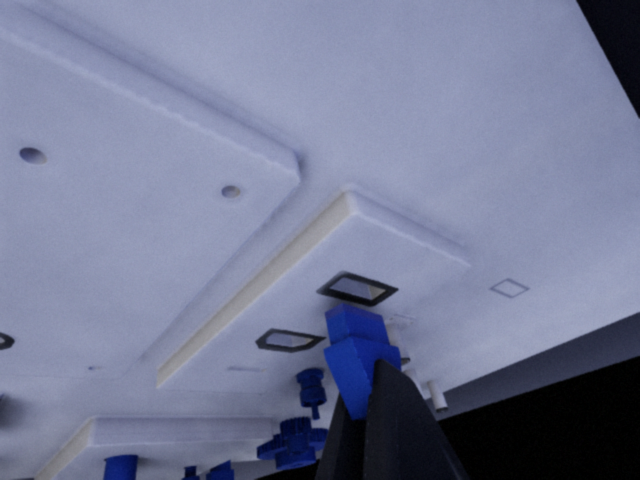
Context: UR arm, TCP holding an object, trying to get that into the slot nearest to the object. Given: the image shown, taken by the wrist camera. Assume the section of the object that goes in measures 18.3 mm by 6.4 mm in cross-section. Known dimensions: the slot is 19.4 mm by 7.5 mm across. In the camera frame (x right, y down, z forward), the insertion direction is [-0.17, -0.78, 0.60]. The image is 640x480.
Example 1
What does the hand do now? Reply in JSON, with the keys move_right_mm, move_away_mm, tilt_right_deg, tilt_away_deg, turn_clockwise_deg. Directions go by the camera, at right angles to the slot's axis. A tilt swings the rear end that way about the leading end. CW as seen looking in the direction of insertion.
{"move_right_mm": 2.9, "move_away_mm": 1.8, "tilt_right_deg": 1, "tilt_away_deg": -3, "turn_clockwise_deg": -7}
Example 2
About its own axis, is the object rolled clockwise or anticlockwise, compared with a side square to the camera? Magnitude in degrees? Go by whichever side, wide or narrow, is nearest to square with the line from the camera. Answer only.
Anticlockwise, 34 degrees
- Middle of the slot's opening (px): (359, 290)
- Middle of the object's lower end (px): (354, 314)
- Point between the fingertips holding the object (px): (380, 376)
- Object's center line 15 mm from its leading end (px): (367, 368)
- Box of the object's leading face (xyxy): [324, 302, 382, 323]
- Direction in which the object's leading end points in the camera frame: [-0.17, -0.81, 0.56]
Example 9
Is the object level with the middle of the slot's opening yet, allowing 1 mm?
No
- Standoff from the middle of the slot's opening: 0.8 cm
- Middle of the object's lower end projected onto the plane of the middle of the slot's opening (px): (348, 290)
